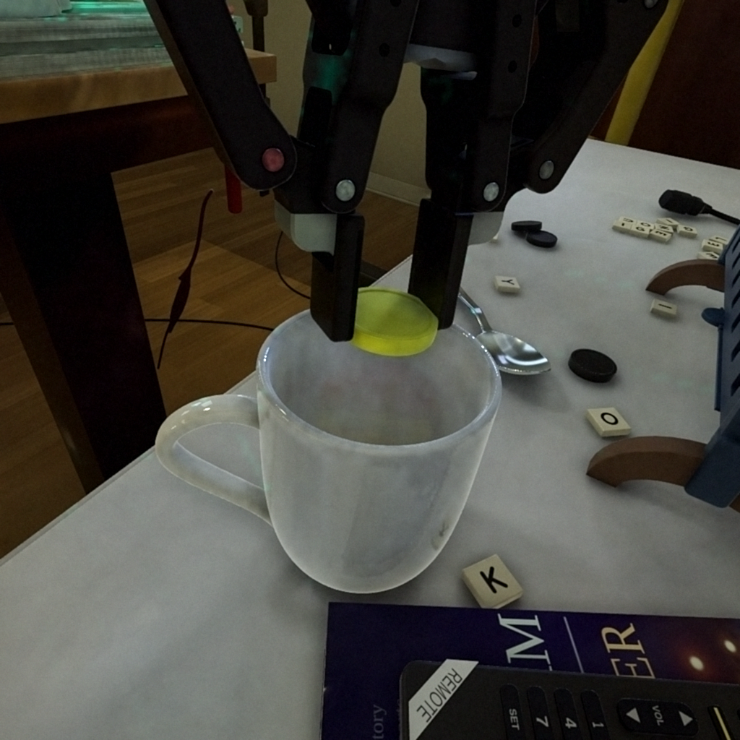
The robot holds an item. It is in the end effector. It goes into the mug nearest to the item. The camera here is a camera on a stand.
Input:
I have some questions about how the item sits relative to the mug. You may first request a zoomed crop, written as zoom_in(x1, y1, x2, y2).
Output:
zoom_in(180, 150, 630, 600)
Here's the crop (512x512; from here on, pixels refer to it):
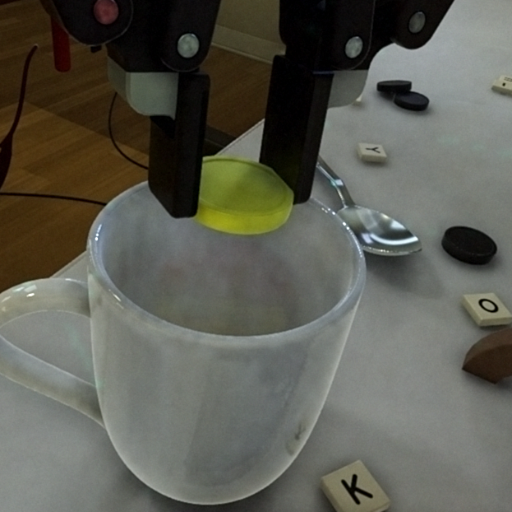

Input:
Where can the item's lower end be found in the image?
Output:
(232, 201)

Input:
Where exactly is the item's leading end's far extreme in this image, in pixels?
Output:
(236, 173)

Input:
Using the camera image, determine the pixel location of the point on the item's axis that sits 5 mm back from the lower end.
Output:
(235, 185)

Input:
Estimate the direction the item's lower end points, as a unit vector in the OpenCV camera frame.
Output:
[-0.15, 0.79, 0.59]

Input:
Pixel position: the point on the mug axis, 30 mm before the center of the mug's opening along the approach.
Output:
(240, 151)

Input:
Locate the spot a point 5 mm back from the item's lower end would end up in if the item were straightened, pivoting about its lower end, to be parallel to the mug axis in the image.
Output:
(234, 186)

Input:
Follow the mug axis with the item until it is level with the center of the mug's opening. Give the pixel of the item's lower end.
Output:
(227, 239)

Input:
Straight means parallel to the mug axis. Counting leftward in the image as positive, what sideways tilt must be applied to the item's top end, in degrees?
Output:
3°

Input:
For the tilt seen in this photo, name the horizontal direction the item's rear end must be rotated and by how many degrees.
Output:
Left, 3°

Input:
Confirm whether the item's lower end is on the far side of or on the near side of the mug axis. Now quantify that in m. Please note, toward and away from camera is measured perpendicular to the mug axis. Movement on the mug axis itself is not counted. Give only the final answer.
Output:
far side, 0.0006 m

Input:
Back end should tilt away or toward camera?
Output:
toward

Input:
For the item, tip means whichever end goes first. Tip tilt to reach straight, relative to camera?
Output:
2° away from the camera.

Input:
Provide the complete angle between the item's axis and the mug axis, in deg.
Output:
4 degrees
